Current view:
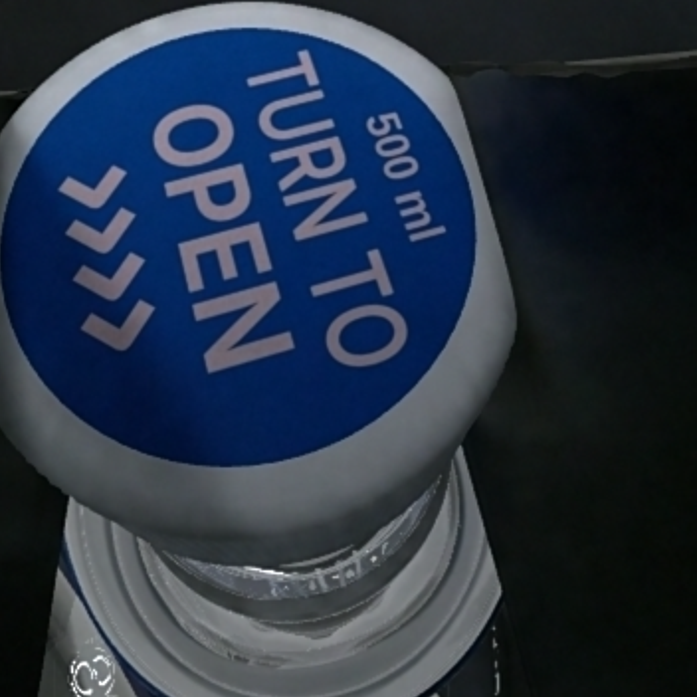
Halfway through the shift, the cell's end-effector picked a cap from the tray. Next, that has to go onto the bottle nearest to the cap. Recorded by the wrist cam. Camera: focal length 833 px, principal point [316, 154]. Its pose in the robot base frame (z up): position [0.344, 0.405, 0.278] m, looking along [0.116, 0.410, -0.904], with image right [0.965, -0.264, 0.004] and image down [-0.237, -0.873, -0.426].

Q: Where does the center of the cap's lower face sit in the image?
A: [260, 316]

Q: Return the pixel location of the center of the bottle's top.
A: [281, 404]

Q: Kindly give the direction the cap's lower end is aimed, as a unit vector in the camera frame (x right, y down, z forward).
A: [0.01, 0.48, 0.88]

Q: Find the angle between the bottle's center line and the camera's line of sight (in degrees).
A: 8.8°

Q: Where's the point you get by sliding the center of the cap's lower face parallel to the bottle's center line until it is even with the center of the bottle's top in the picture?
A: [267, 348]

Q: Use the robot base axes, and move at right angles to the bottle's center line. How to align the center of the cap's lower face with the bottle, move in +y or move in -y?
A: -y

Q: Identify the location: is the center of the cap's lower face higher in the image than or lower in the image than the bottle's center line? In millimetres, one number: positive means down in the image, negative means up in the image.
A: -4.4

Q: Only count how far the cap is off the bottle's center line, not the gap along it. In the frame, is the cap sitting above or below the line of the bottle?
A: Above

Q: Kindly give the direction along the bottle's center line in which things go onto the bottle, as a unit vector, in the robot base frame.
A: [0.00, 0.00, -1.00]

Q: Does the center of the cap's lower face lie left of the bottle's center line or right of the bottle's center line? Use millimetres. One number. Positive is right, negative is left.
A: -1.2

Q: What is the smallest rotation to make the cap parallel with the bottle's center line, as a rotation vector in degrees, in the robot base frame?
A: [4, 0, 0]

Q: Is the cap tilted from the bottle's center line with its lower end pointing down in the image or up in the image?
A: down

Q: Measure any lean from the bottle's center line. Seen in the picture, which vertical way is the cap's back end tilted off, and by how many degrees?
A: Up, 3.5°
